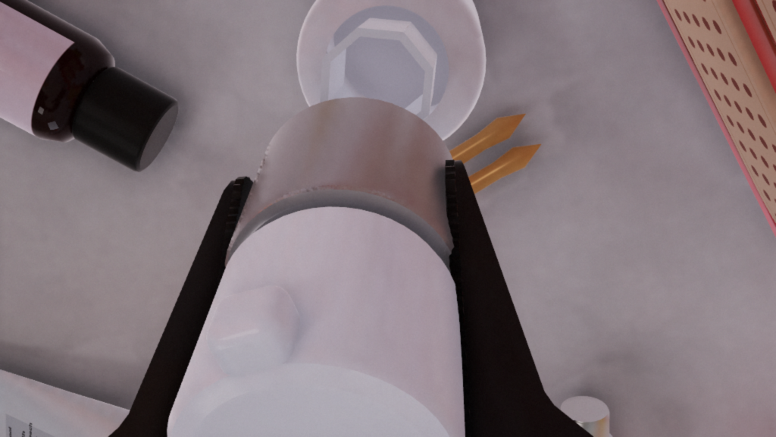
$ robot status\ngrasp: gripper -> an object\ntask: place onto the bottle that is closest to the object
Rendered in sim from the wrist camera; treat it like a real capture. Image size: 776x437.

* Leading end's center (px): (359, 184)
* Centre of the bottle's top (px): (376, 86)
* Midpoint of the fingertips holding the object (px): (348, 172)
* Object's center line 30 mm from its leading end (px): (333, 344)
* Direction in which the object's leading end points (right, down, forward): [0.05, -0.54, 0.84]
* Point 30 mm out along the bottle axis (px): (352, 125)
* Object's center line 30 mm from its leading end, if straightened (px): (317, 280)
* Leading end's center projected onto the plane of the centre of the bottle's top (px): (386, 122)
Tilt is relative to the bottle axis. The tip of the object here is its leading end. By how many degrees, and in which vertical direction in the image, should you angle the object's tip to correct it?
13.5° down
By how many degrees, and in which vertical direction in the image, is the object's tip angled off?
13.5° up
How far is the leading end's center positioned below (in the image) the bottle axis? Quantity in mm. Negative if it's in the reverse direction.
6.2
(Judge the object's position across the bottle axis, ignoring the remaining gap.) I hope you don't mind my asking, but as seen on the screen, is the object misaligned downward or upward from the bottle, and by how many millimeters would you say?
Downward, 6.2 mm
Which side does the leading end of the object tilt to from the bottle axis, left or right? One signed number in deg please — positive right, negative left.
-2.2
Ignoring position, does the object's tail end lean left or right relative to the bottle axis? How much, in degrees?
Right, 2.2°
